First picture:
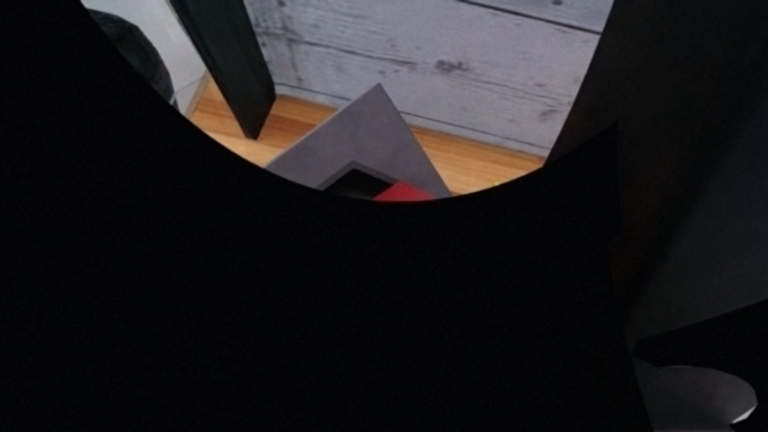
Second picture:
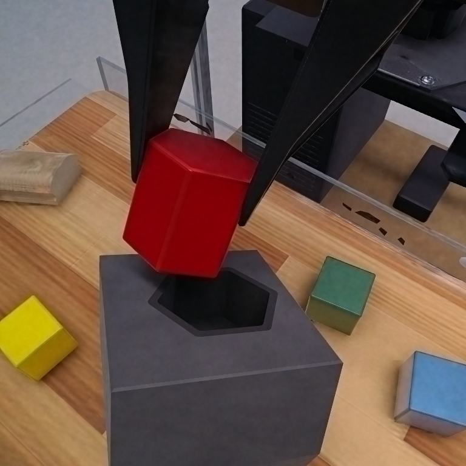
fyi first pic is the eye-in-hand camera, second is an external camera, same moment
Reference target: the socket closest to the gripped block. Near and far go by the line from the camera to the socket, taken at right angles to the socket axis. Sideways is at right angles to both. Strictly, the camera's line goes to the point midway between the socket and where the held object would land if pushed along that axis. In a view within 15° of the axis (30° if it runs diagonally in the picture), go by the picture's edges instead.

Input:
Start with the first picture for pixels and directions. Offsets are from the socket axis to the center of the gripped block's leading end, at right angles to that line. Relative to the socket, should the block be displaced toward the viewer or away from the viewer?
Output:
Toward the viewer
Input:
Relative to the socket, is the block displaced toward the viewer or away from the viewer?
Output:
Away from the viewer
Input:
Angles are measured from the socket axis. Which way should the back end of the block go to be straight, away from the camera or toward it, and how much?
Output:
Away from the camera, 6 degrees.
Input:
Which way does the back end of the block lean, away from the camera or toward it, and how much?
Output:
Toward the camera, 6 degrees.
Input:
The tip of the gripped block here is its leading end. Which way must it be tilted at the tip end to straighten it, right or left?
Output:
left
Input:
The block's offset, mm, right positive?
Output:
16.4 mm
